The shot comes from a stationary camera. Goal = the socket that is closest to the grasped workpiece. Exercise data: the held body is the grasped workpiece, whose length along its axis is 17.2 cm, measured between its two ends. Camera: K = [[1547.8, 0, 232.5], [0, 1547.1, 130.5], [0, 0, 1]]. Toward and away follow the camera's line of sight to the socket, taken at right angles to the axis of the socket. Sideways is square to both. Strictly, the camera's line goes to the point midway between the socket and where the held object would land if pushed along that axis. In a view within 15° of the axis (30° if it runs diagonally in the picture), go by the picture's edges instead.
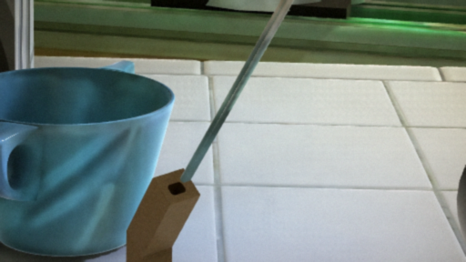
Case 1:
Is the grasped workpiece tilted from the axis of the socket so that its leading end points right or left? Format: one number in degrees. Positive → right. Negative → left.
-1

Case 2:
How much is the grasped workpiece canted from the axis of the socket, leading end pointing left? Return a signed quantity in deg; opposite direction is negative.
1

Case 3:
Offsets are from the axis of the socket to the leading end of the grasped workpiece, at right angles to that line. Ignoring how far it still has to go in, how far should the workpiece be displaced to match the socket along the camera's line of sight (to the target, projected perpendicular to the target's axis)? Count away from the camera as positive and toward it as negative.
+1.5 mm
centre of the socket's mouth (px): (176, 188)
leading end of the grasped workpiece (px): (185, 178)
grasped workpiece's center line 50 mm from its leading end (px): (229, 101)
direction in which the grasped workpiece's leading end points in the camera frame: [-0.34, 0.58, 0.74]
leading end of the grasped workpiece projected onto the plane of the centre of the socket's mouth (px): (178, 192)
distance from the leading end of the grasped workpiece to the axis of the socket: 1.9 mm
